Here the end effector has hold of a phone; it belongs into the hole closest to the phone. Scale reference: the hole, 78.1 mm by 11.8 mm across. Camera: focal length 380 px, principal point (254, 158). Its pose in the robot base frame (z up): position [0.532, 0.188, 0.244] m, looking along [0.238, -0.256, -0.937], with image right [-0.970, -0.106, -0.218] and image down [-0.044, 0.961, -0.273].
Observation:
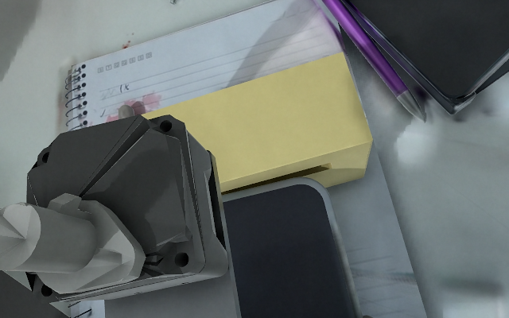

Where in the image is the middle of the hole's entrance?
(256, 185)
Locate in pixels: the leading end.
(247, 190)
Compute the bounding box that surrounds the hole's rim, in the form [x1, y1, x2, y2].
[179, 162, 332, 207]
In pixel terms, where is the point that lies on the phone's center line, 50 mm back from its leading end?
(269, 293)
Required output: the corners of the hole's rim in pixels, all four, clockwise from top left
(179, 203), (331, 162), (332, 168), (188, 207)
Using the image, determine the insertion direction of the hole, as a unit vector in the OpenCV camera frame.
[-0.21, -0.92, 0.32]
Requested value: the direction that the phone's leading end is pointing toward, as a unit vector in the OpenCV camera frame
[-0.21, -0.94, 0.26]
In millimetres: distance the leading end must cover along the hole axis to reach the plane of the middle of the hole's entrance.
1.6 mm
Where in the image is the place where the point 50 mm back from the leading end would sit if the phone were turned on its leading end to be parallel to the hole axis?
(270, 294)
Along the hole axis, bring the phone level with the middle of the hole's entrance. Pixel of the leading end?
(247, 187)
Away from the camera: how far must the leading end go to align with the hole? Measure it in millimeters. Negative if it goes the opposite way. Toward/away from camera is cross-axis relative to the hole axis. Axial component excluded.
1.1
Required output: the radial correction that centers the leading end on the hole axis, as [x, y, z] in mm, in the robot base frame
[-4.0, -1.4, -1.9]
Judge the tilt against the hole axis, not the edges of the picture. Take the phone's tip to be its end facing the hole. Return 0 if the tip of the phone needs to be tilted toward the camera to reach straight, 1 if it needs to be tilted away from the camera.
1
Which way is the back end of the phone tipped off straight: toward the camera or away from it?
The back end is tipped away from the camera.
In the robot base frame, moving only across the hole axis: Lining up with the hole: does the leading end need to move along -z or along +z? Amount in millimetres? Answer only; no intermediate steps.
-z, 1.9 mm
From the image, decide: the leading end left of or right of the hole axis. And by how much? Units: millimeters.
Left, 4.5 mm
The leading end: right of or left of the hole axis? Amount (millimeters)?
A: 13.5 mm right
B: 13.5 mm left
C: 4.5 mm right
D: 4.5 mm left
D
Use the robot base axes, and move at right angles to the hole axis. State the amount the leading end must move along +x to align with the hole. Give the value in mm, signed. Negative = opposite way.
-4.0
